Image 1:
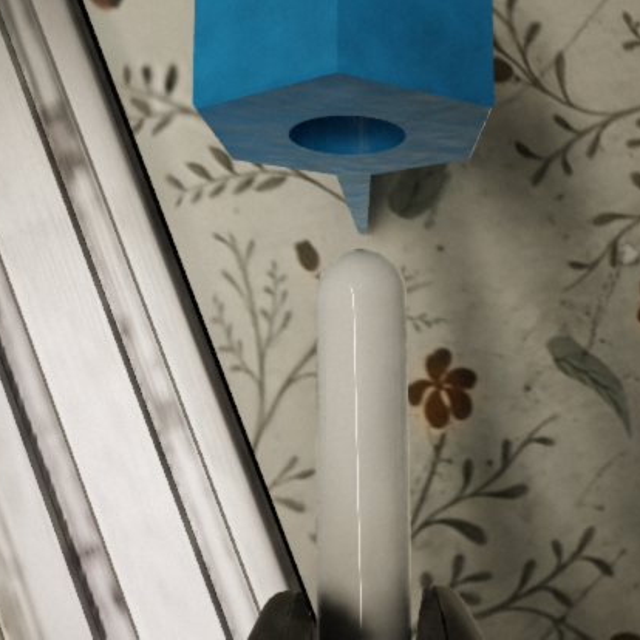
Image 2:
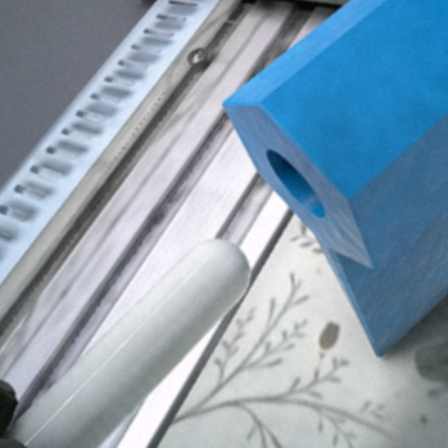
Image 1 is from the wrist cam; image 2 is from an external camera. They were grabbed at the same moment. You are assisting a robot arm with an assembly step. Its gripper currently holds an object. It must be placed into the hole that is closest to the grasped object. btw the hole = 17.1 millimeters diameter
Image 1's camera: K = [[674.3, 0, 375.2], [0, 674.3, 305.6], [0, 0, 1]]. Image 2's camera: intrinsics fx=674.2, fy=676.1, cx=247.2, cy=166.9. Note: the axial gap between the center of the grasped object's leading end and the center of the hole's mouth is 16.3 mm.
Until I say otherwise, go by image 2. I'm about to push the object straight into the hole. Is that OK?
No. Tilt the object's rear end 5 deg up in the image and 6 deg closer to the camera, pivoting on its leading end. Move the object 2.6 mm up in the image. Then guide it straight in.
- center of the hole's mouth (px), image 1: (347, 136)
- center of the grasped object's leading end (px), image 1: (361, 248)
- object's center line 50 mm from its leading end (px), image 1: (363, 580)
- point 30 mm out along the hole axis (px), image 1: (346, 341)
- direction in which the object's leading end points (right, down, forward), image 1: [-0.01, -1.00, -0.05]
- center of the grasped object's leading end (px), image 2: (240, 248)
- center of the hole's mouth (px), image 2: (295, 184)
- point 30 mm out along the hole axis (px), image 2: (176, 284)
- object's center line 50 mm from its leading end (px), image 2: (49, 443)
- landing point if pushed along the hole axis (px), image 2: (303, 194)
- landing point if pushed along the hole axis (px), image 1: (361, 140)

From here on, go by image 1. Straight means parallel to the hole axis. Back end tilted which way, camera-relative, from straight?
Away from the camera.

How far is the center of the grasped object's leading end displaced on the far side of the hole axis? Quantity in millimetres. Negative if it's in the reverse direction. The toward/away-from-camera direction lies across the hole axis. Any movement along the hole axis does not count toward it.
1.7
